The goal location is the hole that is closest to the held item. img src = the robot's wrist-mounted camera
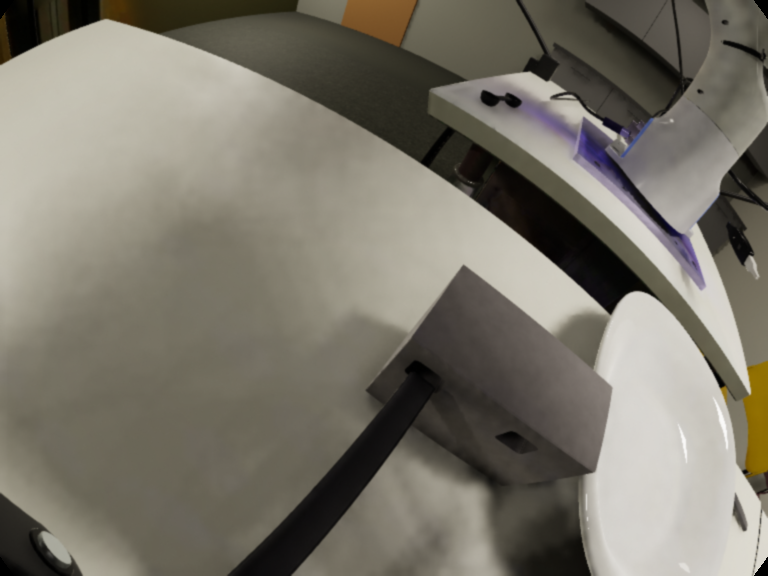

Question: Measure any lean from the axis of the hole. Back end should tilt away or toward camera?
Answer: toward
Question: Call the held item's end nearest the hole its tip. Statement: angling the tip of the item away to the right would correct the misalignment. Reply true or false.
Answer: false
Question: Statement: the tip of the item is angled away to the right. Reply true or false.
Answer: true
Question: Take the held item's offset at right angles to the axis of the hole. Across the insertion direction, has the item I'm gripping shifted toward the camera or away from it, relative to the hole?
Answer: It has shifted toward the camera.
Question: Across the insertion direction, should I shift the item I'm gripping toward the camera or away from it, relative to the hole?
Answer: I should shift it away from the camera.
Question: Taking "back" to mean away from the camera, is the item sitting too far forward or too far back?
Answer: too far forward
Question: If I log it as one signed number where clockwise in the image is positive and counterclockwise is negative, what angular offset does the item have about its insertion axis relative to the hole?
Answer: -6°
